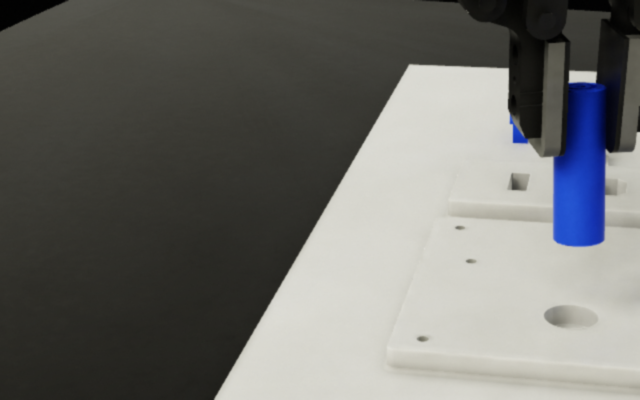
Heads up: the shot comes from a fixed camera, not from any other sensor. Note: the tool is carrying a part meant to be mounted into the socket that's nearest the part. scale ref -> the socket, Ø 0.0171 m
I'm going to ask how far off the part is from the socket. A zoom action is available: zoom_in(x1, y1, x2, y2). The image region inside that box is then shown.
zoom_in(300, 0, 640, 340)
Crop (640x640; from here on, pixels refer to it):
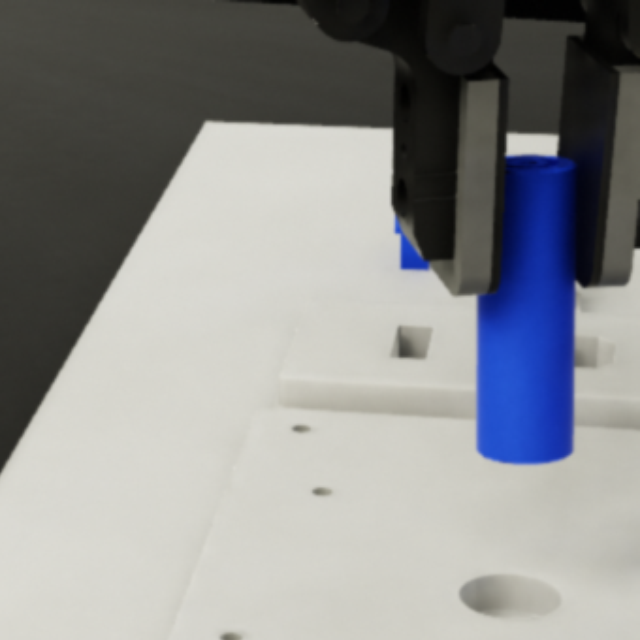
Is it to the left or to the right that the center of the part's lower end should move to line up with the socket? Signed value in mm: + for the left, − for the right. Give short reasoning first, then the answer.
Leading end at (524, 452), socket at (510, 595)
Gap along the axis ≈ 26.3 mm
Pushed straight in, it lands at (518, 592)
Its miss has a component of 7.4 px to the right
Scale that way ≈ 5.92 px/mm
Offset = 7.4 / 5.92 = 1.2 mm
Final answer: 1.2
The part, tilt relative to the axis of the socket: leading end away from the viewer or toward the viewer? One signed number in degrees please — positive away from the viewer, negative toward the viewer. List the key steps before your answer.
If it were straight, the part would be seen about 67° from end-on
It's seen about 74° from end-on
Its tail end leans 74 - 67 = 7° away from the viewer, so its leading end points toward the viewer
Final answer: -7
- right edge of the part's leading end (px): (573, 452)
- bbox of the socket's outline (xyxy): [460, 573, 561, 618]
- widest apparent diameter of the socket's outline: 102 px
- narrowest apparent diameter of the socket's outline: 45 px
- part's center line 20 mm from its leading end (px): (525, 336)
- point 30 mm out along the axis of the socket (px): (518, 434)
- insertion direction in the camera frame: [0.03, 0.93, 0.37]
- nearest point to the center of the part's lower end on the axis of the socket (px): (517, 454)
